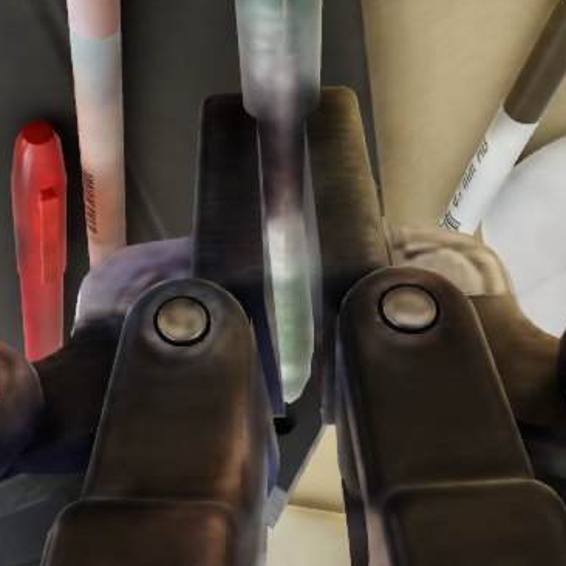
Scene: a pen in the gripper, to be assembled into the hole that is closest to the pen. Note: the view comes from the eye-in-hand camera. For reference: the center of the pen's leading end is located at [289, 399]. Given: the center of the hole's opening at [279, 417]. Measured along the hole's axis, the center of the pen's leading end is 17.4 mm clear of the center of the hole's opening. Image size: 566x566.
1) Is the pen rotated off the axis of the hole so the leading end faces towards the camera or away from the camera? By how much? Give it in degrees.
3° away
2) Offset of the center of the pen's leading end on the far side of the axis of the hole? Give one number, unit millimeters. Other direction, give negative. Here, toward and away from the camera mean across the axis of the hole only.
-2.5
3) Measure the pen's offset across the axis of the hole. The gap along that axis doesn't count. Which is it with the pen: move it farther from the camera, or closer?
Move it farther from the camera, 2.5 mm.
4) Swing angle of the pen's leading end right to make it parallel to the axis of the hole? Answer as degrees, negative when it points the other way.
-7
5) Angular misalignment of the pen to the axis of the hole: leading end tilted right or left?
Right
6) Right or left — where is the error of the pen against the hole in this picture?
Right
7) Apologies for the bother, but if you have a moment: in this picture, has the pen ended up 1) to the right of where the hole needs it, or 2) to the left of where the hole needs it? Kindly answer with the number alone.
1
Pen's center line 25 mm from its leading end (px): [288, 350]
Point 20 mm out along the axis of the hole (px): [289, 382]
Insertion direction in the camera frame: [-0.08, 0.59, 0.80]
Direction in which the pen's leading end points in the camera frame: [0.04, 0.59, 0.81]
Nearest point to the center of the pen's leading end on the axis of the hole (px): [288, 387]
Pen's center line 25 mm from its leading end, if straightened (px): [304, 349]
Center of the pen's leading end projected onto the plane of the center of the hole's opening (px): [280, 429]
